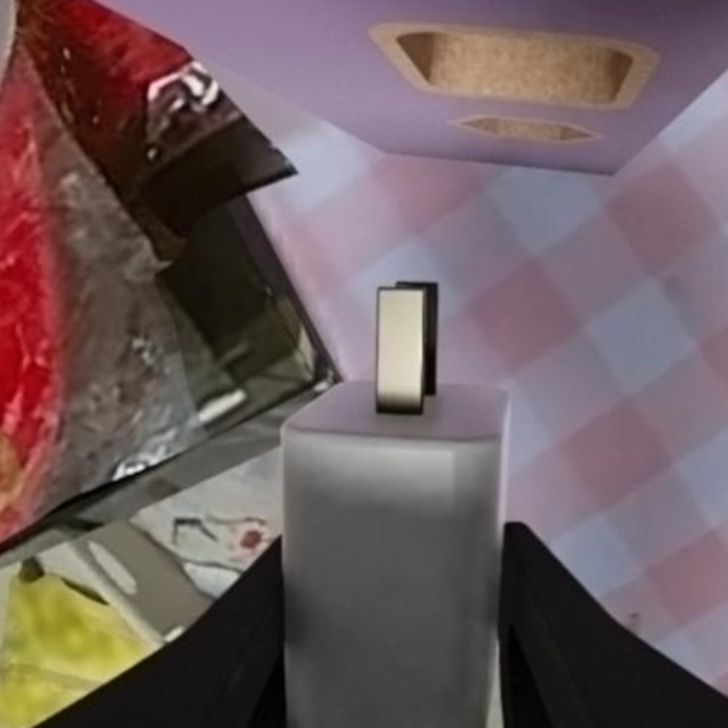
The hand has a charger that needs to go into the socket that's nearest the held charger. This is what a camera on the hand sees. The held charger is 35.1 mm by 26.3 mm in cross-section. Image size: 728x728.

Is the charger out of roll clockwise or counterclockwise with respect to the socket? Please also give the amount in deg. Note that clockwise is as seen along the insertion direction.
0°
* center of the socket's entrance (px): [517, 73]
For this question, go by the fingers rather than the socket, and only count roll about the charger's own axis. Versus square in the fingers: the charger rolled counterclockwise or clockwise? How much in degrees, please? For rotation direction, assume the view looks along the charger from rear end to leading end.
counterclockwise, 9°
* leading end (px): [409, 284]
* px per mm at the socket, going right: 7.7
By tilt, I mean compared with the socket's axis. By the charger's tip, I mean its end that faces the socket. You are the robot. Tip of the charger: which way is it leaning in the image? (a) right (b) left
b
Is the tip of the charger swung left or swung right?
It's swung left.
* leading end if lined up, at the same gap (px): [494, 295]
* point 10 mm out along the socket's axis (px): [510, 149]
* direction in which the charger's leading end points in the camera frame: [0.01, -1.00, 0.05]
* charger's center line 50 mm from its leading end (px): [402, 631]
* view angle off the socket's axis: 78°
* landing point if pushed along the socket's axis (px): [433, 68]
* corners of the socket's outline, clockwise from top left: [386, 29], [639, 50], [611, 106], [433, 90]
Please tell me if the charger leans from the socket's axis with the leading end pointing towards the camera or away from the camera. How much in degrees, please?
away, 1°
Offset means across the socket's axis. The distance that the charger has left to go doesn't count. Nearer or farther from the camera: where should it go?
nearer
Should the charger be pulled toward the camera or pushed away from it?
pulled
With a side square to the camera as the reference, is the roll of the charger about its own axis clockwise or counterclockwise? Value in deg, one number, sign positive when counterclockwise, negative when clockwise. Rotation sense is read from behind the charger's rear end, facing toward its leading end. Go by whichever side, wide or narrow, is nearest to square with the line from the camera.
9
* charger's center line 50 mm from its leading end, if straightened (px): [366, 626]
